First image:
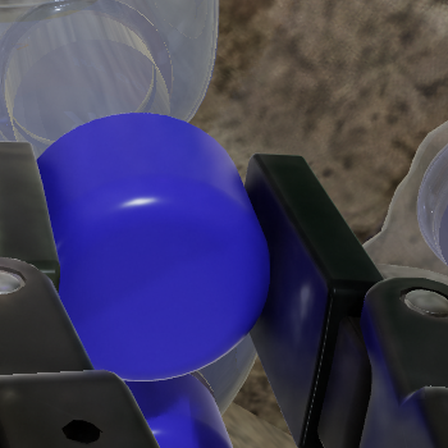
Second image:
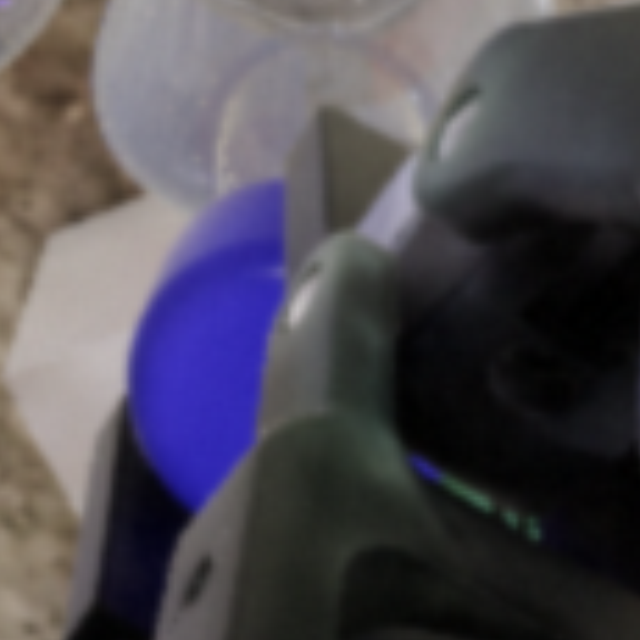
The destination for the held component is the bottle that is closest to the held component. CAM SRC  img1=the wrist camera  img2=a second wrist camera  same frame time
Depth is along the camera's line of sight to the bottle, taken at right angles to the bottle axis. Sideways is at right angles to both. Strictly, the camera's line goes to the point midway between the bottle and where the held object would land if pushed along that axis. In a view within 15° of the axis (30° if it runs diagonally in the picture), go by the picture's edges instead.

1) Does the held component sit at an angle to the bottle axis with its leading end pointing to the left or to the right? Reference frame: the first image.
Right

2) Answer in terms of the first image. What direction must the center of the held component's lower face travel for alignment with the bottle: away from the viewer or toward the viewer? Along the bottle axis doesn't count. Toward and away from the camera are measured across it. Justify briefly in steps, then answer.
The first image: leading end at (129, 210), bottle at (90, 114)
The second image: leading end at (305, 322), bottle at (321, 193)
Let g be the gap along the axis, d the offset away from the first image's camera, and s the offset to the right in the first image
s ≈ 0.5 mm
In the first image it looks 14.1 mm out along the axis: 0.4 g + 0.92 d = 14.1
In the second image it looks 12.9 mm out along the axis: 0.41 g - 0.15 d + 0.9 s = 12.9
Solving: g = 31.0 mm, d = 1.8 mm
So: Toward

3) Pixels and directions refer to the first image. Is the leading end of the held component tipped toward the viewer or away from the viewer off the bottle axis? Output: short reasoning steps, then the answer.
If it were straight, the held component would be seen about 28° from end-on
It's seen about 34° from end-on
Its back end leans 34 - 28 = 6° away from the viewer, so its leading end points toward the viewer
So: Toward
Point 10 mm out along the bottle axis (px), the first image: (99, 139)
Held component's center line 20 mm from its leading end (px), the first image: (152, 299)
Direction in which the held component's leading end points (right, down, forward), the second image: [0.23, -0.24, 0.94]
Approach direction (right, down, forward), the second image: [0.14, -0.30, 0.94]
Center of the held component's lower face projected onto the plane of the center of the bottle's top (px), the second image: (304, 195)
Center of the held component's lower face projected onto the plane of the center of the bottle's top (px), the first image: (97, 123)

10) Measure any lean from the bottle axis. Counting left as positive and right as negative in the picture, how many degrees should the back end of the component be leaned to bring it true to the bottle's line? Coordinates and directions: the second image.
-5°

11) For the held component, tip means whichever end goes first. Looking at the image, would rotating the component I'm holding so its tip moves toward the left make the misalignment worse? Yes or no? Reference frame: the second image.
No

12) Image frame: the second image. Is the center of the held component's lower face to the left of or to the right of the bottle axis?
Left

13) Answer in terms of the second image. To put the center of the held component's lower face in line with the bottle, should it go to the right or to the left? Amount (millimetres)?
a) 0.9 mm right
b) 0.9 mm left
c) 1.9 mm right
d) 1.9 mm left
c
